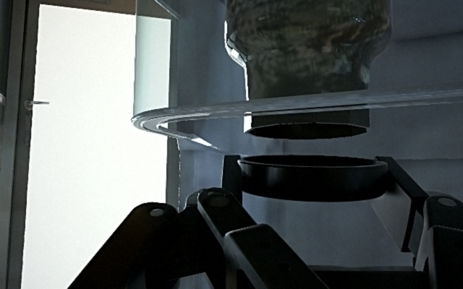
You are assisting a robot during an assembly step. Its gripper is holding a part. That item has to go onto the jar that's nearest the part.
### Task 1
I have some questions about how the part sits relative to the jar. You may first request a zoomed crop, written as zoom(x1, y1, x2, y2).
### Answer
zoom(240, 20, 460, 240)
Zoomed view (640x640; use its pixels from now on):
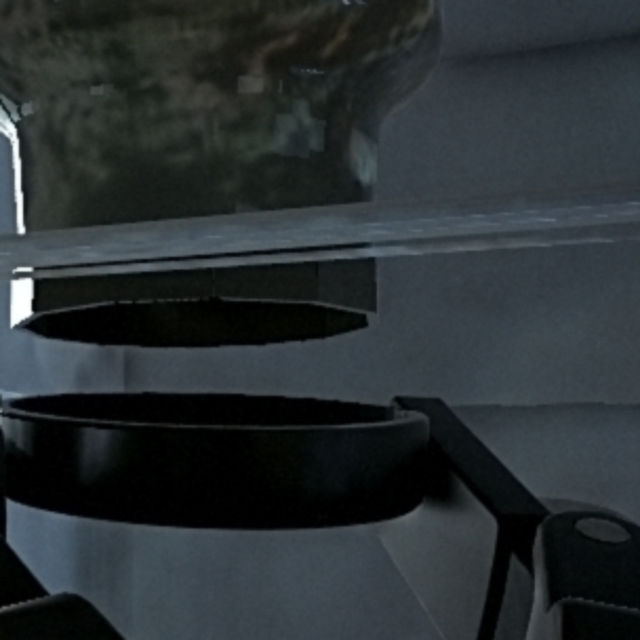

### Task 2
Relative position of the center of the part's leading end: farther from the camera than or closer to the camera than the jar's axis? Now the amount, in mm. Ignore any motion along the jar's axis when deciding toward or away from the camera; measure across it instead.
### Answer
Hard to tell from this view: somewhere between 9.0 mm closer and 1.0 mm farther. A closer look or another angle would help.

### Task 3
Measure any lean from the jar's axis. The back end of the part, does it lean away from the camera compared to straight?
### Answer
Yes

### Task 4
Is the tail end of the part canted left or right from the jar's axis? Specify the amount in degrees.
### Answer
1.0° left
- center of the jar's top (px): (192, 328)
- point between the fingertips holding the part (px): (184, 445)
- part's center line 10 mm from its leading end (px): (199, 478)
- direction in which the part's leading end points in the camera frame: [0.01, -1.00, -0.05]
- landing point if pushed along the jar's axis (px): (201, 322)
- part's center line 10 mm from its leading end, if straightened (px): (201, 479)
